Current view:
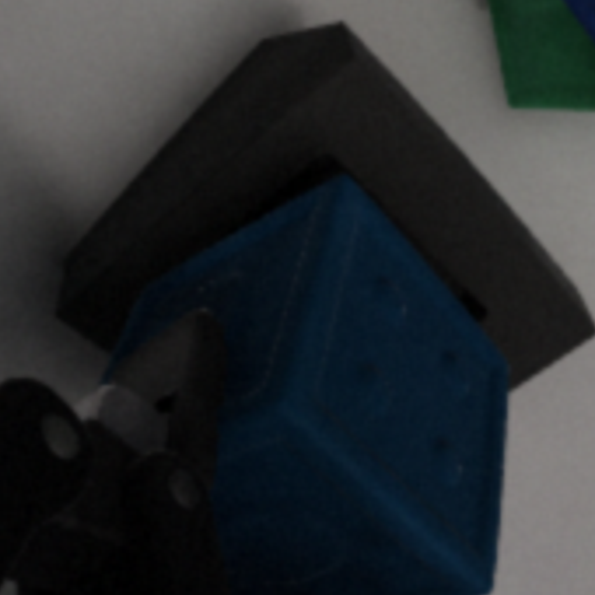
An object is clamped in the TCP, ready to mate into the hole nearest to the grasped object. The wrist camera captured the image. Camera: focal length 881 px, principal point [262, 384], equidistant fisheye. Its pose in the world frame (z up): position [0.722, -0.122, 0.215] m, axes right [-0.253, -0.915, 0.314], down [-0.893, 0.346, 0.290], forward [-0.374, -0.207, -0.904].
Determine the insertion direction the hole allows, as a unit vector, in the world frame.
[0.34, -0.35, -0.88]
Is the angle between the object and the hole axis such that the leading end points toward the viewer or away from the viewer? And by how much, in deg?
Toward, 5°
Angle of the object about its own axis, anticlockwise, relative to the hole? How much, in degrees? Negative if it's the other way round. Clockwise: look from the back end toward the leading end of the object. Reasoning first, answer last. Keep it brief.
Across its leading end, its midline runs from [234, 229] to [404, 401]
Matched to the hole, that would run from [230, 231] to [407, 400]
So it's rolled about 2° clockwise
=> -2
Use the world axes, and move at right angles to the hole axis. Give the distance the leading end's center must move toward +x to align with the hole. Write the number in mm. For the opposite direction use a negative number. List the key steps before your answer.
Move to the right ≈ -1.8 mm, along [-0.09, -0.94, 0.34]
Move away from the viewer ≈ 7.0 mm, along [-0.94, -0.03, -0.35]
x: -1.8 × -0.09 + 7.0 × -0.94 = -6.4 mm
=> -6.4
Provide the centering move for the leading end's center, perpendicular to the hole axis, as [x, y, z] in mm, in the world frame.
[-6.4, 1.5, -3.0]
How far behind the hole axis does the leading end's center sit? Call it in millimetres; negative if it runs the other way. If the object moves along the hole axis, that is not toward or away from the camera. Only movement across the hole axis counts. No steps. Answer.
-7.0
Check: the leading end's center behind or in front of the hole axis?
In front
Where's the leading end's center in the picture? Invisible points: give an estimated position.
[325, 321]
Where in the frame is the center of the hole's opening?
[315, 312]
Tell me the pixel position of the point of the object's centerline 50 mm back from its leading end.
[271, 531]
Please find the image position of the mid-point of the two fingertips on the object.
[284, 433]
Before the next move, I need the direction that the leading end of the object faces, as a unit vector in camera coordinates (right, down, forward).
[0.22, -0.74, 0.63]
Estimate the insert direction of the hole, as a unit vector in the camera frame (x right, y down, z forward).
[-0.04, -0.67, 0.74]
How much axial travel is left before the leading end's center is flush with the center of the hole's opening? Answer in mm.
12.5 mm
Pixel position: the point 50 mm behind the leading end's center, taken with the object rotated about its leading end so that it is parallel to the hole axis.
[355, 515]
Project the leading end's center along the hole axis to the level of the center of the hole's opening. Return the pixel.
[319, 285]
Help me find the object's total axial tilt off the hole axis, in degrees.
17°
